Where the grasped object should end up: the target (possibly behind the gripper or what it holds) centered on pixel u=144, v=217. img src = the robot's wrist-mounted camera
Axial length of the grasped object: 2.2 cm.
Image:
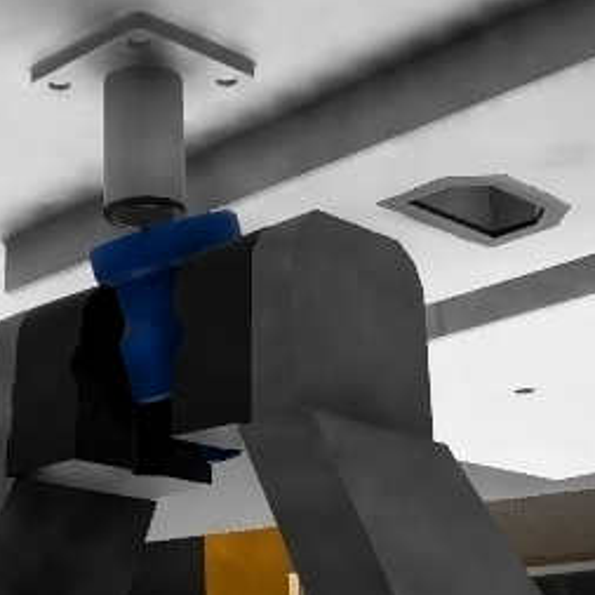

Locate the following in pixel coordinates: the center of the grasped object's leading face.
(161, 230)
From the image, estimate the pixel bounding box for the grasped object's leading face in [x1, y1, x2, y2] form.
[87, 208, 235, 252]
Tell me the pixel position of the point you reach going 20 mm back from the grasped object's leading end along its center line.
(219, 436)
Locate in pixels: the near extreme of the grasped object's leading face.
(168, 222)
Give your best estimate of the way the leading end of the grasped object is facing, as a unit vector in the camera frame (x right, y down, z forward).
[-0.28, -0.95, 0.13]
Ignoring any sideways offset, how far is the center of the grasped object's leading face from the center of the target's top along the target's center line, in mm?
4 mm
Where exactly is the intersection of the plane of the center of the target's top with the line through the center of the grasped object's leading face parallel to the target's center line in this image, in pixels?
(161, 191)
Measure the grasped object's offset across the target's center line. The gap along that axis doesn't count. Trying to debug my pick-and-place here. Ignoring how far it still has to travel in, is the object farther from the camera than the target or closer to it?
Closer
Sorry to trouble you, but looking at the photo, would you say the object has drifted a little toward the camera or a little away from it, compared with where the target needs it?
toward
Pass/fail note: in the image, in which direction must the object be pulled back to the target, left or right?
Left
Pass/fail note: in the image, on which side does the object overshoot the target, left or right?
Right
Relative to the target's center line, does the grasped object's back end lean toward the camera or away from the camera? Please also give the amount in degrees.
away, 17°
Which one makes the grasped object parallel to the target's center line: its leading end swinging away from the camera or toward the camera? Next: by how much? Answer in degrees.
away, 17°
